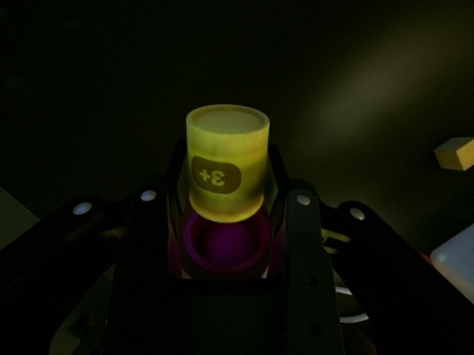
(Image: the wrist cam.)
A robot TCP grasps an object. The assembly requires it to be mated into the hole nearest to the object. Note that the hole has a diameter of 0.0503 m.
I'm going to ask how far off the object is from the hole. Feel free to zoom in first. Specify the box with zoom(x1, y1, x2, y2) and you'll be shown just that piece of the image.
zoom(100, 50, 350, 300)
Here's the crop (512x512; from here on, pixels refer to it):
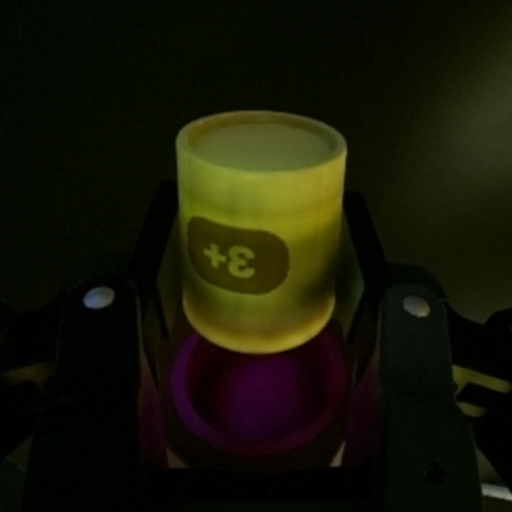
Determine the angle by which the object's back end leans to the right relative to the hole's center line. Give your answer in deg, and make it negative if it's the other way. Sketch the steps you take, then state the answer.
Leading end at (259, 291)
30 mm back along its center line: (261, 208)
If it were straight, that would be at (259, 205)
The difference has a component of 2.0 px to the right
At about 3.84 px/mm, that's 2.0 / 3.84 = 0.5 mm
Its back end leans asin(0.5 / 30) = 1° that way, so its leading end points to the left
So: 1
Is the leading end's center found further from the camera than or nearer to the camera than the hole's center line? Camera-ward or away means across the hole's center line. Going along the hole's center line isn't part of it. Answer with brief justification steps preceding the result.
Leading end at (259, 291), hole at (259, 366)
Gap along the axis ≈ 27.9 mm
Pushed straight in, it lands at (259, 349)
Its miss has a component of 17.5 px further from the camera
Scale that way ≈ 2.33 px/mm
Offset = 17.5 / 2.33 = 7.5 mm
So: further
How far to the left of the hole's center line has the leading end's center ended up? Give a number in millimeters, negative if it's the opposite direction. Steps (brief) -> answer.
Leading end at (259, 291), hole at (259, 366)
Gap along the axis ≈ 27.9 mm
Pushed straight in, it lands at (259, 349)
Its miss has a component of 0.3 px to the right
Scale that way ≈ 2.85 px/mm
Offset = 0.3 / 2.85 = 0.1 mm
So: -0.1
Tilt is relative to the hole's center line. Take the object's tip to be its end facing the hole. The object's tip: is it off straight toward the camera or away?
Away, by 3°.
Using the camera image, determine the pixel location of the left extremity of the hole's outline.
(185, 368)
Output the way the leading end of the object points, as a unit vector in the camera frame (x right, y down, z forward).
[-0.05, 0.77, 0.63]
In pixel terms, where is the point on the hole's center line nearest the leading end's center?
(259, 308)
